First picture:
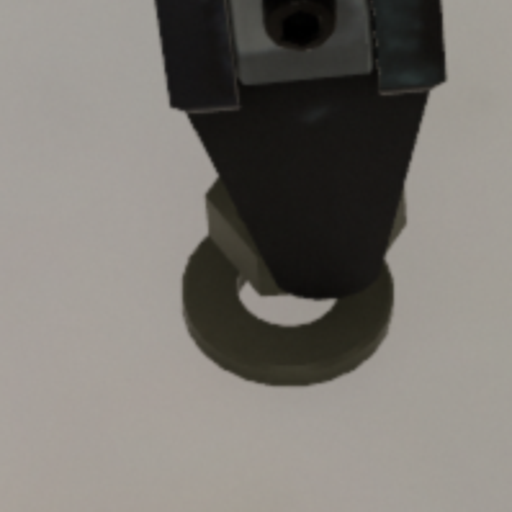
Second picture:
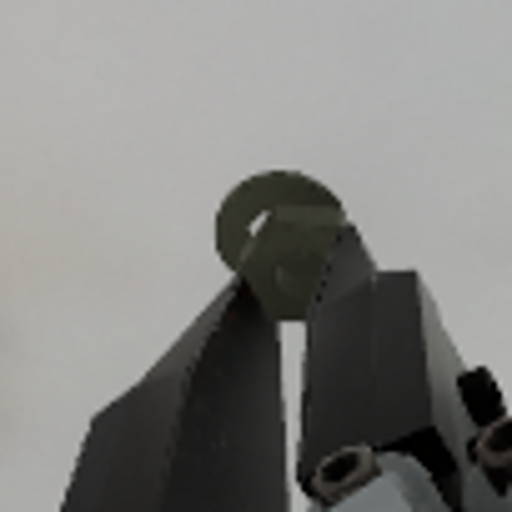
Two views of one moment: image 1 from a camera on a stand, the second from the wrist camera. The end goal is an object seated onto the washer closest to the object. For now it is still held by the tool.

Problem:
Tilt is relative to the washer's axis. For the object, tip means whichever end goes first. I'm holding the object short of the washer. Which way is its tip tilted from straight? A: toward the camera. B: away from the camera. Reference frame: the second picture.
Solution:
B
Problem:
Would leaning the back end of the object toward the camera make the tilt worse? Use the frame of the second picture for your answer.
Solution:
Yes
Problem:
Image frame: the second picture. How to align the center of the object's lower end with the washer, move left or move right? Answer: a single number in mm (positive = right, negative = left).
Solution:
-3
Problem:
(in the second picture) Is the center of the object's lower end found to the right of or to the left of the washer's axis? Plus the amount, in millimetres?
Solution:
3 mm right
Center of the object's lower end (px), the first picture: (308, 236)
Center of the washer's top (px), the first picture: (288, 285)
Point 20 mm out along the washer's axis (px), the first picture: (294, 123)
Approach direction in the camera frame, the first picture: [-0.04, 0.62, 0.78]
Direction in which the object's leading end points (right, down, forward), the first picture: [0.05, 0.65, 0.76]
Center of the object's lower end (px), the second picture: (304, 252)
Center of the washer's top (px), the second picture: (281, 237)
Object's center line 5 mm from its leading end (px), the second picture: (303, 271)
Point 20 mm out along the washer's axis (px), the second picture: (272, 330)
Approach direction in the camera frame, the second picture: [-0.02, -0.46, 0.89]
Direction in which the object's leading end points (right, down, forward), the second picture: [-0.03, -0.38, 0.92]
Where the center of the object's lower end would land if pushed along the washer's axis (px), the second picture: (305, 239)
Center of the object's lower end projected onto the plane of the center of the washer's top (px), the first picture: (307, 260)
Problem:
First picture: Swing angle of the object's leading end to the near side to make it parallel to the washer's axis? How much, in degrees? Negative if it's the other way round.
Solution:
-2
